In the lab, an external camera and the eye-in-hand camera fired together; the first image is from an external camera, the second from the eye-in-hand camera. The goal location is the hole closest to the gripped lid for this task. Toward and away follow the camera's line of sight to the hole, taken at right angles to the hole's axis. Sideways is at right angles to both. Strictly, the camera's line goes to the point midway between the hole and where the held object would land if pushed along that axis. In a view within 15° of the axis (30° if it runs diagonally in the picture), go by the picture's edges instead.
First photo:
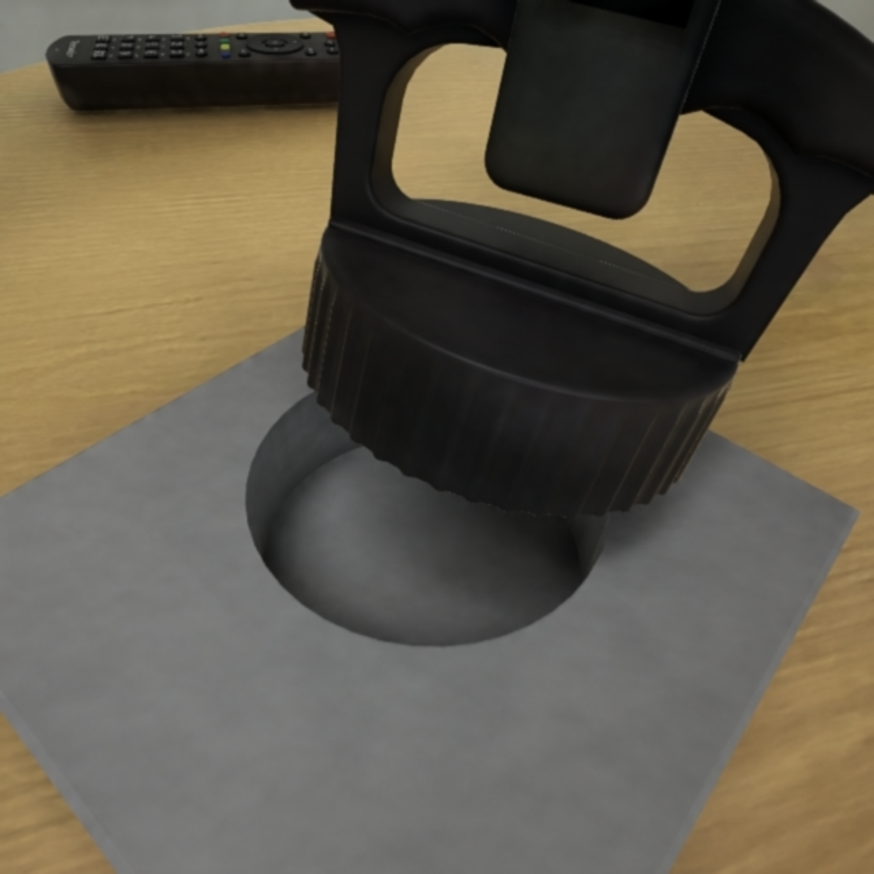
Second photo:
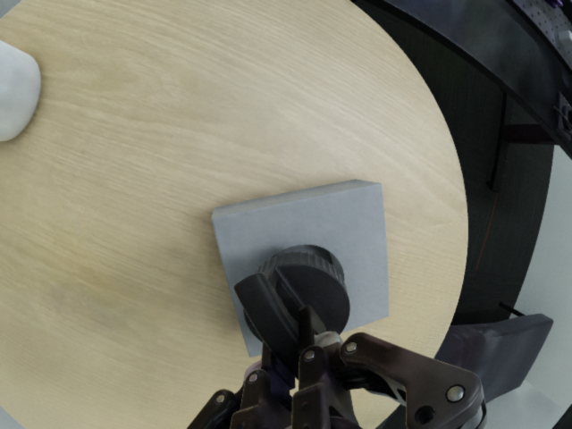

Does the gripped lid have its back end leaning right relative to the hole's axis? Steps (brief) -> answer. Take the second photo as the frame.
Leading end at [296, 297]
50 mm back along its center line: [296, 341]
If it were straight, that would be at [318, 337]
The difference has a component of 21.1 px left
At about 1.86 px/mm, that's 21.1 / 1.86 = 11.3 mm
Its back end leans asin(11.3 / 50) = 13° that way, so its leading end points right
Final answer: no
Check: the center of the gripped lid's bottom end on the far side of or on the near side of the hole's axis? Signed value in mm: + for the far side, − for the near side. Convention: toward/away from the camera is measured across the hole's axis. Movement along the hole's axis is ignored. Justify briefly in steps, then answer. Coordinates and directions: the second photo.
The second photo: leading end at [296, 297], hole at [302, 287]
The first photo: leading end at [498, 384], hole at [430, 480]
Let g be the gap along the axis, d the offset away from the second photo's camera, and s the offset to the right in the second photo
s ≈ -6.9 mm
In the second photo it looks 3.9 mm out along the axis: 0.49 g + 0.87 d + 0.03 s = 3.9
In the first photo it looks 10.5 mm across the axis (right is positive): -0.94 d - 0.35 s = 10.5
Solving: g = 23.7 mm, d = -8.6 mm
Final answer: -8.6
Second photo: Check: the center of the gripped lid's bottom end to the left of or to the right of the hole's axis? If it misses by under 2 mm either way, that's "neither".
left
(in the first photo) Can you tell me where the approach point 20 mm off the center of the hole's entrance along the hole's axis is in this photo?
[436, 407]
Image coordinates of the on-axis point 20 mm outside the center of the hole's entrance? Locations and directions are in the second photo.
[309, 299]
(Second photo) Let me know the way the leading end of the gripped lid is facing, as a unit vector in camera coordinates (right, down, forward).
[0.04, -0.21, 0.98]
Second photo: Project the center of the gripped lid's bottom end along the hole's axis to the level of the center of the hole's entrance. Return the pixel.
[289, 283]
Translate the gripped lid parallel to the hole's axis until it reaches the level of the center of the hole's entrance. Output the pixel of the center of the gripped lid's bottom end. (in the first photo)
[483, 471]
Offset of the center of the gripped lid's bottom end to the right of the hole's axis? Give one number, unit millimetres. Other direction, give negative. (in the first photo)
10.3
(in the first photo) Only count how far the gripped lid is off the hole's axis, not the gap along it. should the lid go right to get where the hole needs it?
no
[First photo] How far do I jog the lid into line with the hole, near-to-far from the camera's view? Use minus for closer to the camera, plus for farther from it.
-4.1 mm
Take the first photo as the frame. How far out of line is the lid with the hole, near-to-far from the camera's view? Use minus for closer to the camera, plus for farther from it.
+4.1 mm
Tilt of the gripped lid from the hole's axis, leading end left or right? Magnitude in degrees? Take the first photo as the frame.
9° left
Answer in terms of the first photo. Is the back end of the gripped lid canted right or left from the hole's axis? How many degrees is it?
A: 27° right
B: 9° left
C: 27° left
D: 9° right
D
